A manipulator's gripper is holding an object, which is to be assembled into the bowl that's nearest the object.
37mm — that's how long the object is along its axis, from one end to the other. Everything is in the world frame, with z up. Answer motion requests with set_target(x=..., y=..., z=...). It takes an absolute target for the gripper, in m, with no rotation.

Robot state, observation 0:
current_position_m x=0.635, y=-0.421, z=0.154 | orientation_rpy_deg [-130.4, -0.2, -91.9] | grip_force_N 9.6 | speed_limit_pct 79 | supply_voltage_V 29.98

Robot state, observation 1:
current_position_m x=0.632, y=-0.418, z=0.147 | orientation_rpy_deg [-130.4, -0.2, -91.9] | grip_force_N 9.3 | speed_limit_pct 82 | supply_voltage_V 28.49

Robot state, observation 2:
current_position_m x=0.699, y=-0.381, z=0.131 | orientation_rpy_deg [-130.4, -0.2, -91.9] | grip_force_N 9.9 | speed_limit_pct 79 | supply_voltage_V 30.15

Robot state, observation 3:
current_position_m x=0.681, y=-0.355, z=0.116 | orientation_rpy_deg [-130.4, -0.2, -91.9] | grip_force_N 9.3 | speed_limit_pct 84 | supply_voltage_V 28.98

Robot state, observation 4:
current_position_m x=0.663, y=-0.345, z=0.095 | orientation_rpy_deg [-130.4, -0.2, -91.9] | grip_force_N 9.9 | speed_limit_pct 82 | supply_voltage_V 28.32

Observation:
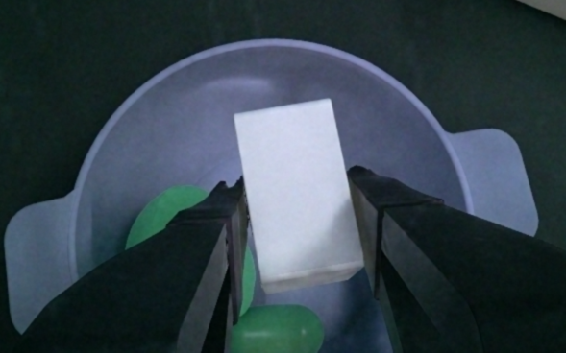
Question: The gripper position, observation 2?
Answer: x=0.699, y=-0.381, z=0.131
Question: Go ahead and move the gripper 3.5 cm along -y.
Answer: set_target(x=0.663, y=-0.380, z=0.095)
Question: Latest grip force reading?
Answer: 9.9 N
